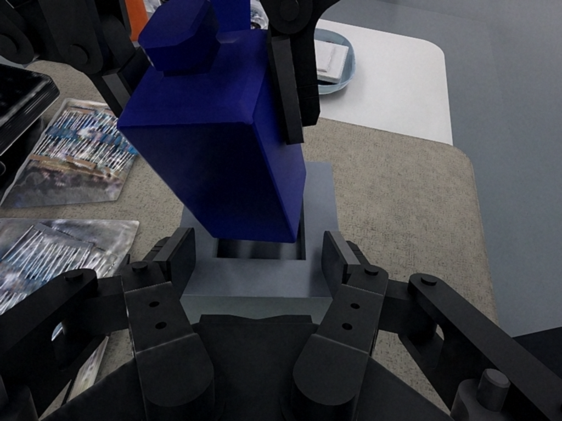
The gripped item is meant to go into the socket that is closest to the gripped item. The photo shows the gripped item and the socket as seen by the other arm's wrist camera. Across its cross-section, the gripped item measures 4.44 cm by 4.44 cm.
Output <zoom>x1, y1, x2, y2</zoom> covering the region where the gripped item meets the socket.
<zoom>90, 0, 440, 350</zoom>
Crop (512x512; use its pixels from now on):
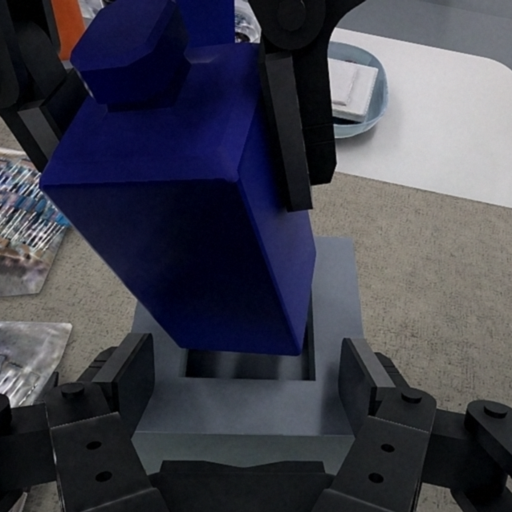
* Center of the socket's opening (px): [249, 319]
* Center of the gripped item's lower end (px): [250, 298]
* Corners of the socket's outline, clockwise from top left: [192, 265], [311, 270], [316, 381], [177, 377]
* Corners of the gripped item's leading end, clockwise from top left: [208, 250], [317, 250], [301, 357], [178, 349]
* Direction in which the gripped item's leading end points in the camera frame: [0.19, 0.51, 0.84]
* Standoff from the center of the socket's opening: 11 mm
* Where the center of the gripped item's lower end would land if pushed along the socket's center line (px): [249, 314]
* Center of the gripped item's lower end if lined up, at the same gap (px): [250, 304]

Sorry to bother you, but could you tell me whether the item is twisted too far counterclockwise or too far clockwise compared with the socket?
Clockwise

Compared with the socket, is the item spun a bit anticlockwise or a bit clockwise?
clockwise

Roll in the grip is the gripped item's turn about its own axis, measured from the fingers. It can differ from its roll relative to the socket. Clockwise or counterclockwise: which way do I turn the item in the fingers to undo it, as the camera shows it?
counterclockwise

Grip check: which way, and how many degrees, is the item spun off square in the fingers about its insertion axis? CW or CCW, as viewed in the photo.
CW 11°

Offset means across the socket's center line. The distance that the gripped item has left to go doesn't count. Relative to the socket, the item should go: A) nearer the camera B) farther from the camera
A

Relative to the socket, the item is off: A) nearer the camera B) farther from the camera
B

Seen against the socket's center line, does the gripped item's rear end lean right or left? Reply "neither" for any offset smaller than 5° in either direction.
Left

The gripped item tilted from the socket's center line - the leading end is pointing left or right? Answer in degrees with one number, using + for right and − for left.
15
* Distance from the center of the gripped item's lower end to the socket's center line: 2 mm
